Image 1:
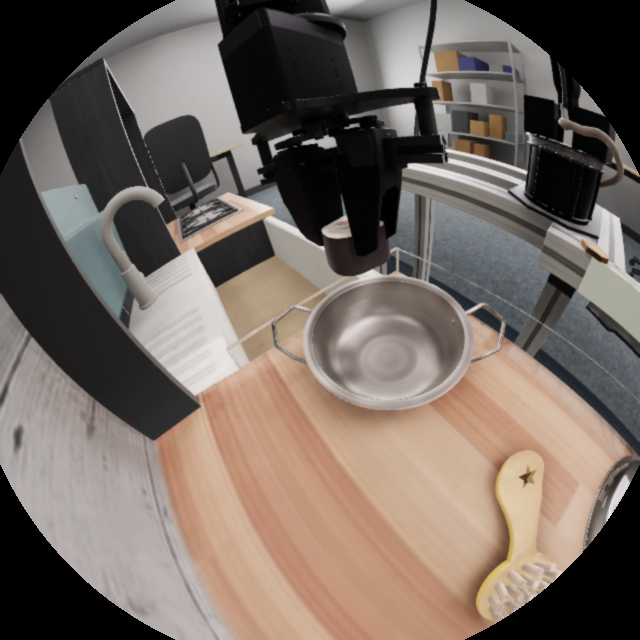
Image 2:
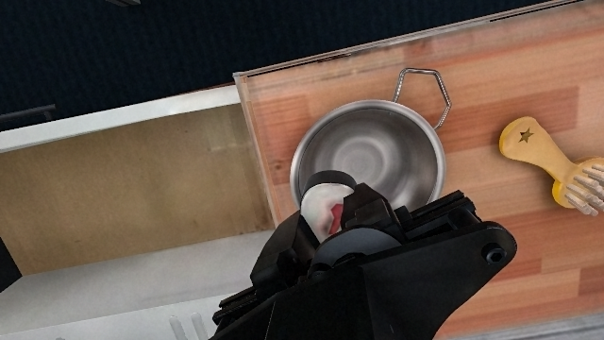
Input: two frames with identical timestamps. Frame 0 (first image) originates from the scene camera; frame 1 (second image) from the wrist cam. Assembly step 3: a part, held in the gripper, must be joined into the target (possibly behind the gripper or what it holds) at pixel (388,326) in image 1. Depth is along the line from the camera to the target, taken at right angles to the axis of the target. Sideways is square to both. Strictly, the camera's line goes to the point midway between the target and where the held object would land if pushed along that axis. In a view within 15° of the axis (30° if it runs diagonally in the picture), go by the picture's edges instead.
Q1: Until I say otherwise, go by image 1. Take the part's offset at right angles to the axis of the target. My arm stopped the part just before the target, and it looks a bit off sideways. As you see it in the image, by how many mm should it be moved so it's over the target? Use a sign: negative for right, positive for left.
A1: -13 mm

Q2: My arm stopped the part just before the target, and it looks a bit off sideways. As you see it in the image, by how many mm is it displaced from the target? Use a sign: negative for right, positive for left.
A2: +13 mm

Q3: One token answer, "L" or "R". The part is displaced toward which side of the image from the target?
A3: L

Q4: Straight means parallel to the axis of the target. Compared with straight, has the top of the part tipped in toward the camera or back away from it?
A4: It has tipped 7 degrees back away from the camera.

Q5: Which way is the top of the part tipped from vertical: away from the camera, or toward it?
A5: away

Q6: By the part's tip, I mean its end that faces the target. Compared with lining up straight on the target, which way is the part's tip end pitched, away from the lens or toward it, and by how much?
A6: Toward the lens, 7°

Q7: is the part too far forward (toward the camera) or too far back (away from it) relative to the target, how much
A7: too far back, 21 mm

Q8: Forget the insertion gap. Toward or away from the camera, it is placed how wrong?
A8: Too far away from the camera

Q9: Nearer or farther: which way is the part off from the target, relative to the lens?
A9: Farther

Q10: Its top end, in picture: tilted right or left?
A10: left

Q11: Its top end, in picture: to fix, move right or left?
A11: right

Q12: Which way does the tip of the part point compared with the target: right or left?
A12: Right
